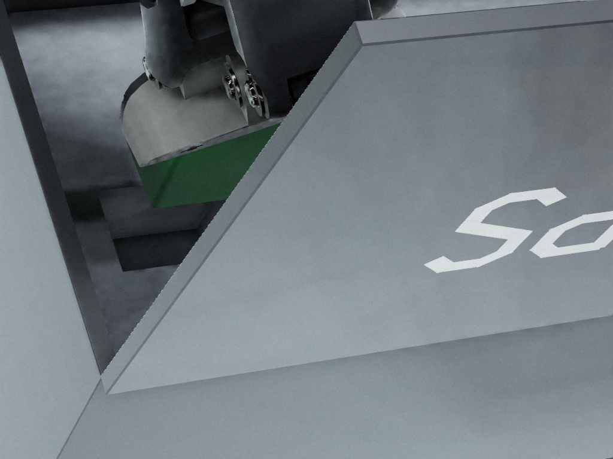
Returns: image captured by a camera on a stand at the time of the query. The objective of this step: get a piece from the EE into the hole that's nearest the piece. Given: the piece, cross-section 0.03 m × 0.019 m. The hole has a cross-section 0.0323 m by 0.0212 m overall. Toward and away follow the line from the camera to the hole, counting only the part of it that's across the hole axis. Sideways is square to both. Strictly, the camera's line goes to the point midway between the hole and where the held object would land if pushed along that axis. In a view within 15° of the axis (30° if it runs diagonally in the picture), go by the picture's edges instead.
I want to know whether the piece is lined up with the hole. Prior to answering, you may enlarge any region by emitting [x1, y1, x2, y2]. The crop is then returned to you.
[60, 30, 380, 350]
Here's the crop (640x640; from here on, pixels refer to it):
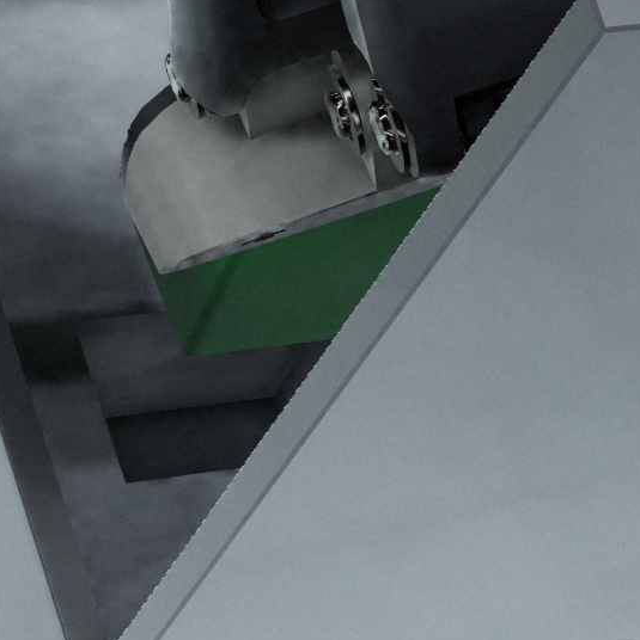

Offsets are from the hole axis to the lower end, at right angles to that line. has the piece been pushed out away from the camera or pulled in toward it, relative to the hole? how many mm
pushed out away from the camera, 5 mm
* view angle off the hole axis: 35 deg

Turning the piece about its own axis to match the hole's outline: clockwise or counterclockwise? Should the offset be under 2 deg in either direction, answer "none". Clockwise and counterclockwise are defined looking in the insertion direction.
none
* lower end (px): x=278, y=277
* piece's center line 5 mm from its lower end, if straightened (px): x=291, y=253
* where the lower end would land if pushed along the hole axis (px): x=240, y=348
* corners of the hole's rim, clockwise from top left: x=71, y=321, x=333, y=290, x=389, y=448, x=124, y=484
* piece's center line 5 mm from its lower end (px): x=291, y=251
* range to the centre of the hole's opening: 54.9 cm
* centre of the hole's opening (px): x=231, y=385
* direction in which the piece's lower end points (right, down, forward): [-0.32, 0.55, 0.77]
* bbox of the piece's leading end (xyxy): [127, 195, 427, 363]
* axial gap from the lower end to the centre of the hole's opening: 0.015 m

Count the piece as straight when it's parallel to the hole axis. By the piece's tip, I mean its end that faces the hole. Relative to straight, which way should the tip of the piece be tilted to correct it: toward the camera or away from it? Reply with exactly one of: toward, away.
away

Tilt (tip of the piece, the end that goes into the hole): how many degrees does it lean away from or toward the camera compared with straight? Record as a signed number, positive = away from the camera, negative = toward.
-3°
